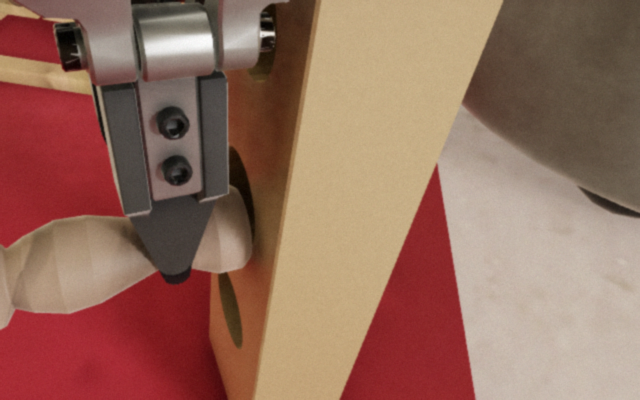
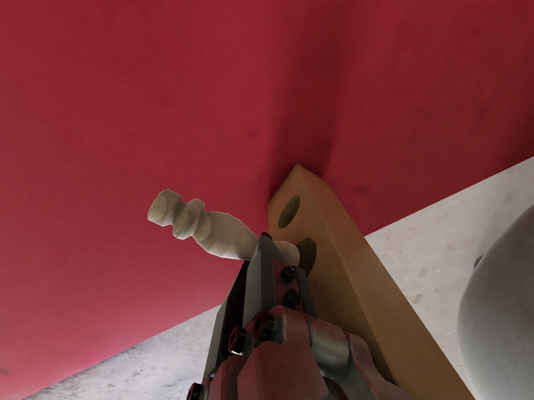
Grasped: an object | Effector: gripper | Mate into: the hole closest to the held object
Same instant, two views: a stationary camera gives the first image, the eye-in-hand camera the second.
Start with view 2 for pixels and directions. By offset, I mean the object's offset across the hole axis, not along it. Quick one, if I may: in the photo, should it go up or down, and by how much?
Up, 4 mm
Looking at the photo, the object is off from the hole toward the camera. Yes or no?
No
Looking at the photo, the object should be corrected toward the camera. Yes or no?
Yes
